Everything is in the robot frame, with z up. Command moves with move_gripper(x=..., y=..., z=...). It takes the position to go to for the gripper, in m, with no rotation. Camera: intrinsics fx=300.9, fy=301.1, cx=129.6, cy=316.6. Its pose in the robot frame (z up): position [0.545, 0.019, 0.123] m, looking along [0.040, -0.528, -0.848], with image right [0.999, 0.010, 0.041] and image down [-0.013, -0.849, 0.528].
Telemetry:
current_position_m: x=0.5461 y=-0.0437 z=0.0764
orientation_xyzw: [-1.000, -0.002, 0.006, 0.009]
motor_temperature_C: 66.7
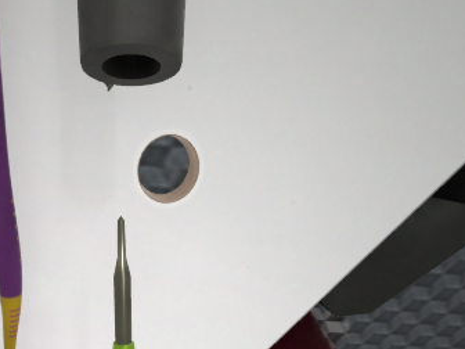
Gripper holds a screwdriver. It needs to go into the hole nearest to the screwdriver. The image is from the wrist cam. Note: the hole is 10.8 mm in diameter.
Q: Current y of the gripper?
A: -0.0437 m
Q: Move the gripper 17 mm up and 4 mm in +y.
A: move_gripper(x=0.5461, y=-0.0397, z=0.0934)
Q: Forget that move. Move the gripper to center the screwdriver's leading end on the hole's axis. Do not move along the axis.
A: move_gripper(x=0.5483, y=-0.0446, z=0.0720)
